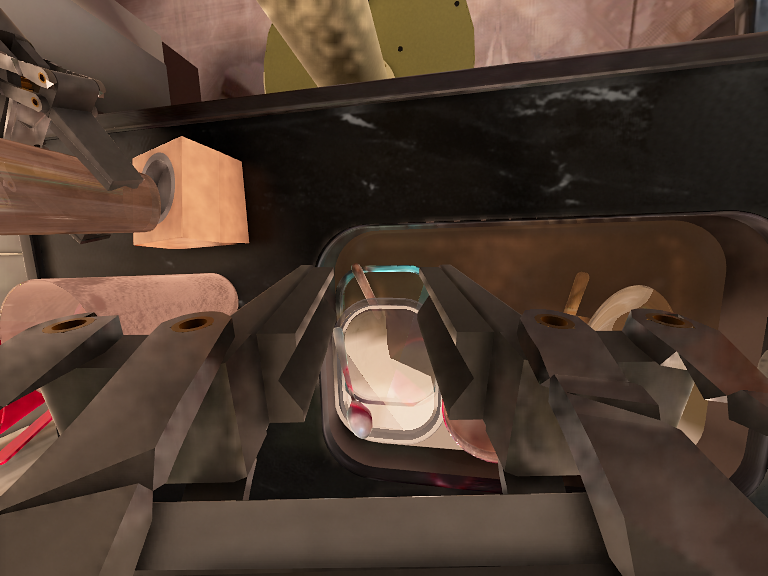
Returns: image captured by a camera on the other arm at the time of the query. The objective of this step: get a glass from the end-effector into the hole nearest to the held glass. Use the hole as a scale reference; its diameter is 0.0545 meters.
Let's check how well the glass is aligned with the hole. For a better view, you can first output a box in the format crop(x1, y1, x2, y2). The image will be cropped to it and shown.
crop(0, 80, 240, 320)
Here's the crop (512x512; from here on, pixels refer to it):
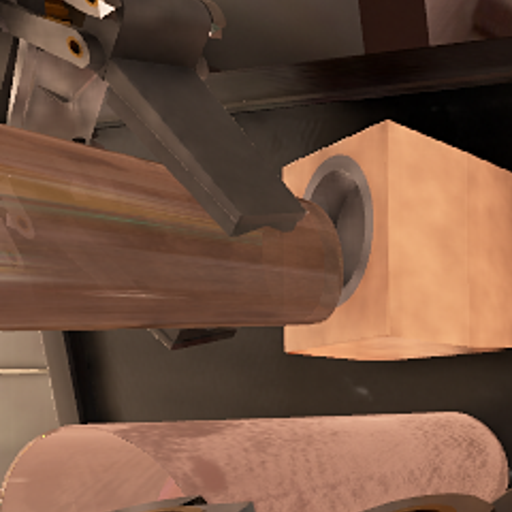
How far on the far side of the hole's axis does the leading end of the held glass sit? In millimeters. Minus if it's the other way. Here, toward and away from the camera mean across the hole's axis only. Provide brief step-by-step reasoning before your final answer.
Leading end at (311, 263), hole at (332, 232)
Gap along the axis ≈ 10.4 mm
Pushed straight in, it lands at (339, 269)
Its miss has a component of 12.0 px toward the camera
Scale that way ≈ 1.16 px/mm
Offset = 12.0 / 1.16 = 10.3 mm
Answer: -10.3
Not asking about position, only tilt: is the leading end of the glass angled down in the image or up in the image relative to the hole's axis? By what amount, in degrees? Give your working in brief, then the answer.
Leading end at (311, 263)
50 mm back along its center line: (147, 245)
If it were straight, that would be at (143, 228)
The difference has a component of 15.2 px down in the image
At about 2.86 px/mm, that's 15.2 / 2.86 = 5.3 mm
Its rear end leans asin(5.3 / 50) = 6° that way, so its leading end points up in the image
Answer: 6° up
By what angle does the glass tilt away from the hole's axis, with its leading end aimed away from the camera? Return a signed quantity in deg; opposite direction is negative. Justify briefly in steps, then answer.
Leading end at (311, 263)
50 mm back along its center line: (147, 245)
If it were straight, that would be at (143, 228)
The difference has a component of 3.7 px toward the camera
At about 1.05 px/mm, that's 3.7 / 1.05 = 3.5 mm
Its rear end leans asin(3.5 / 50) = 4° that way, so its leading end points away from the camera
Answer: 4
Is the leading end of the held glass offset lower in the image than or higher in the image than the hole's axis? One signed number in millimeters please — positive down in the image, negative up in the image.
15.1
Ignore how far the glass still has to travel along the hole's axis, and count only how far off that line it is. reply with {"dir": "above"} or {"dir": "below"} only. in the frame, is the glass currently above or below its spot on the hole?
{"dir": "below"}
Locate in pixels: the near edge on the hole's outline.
(364, 238)
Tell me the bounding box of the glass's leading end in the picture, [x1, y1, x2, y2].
[279, 201, 346, 324]
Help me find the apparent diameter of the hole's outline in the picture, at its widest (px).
125
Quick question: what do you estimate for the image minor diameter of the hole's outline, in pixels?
62
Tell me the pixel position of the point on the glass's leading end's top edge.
(311, 201)
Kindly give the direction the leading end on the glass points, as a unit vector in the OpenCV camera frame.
[0.43, -0.13, 0.89]
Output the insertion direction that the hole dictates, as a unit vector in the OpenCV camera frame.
[0.47, -0.01, 0.88]
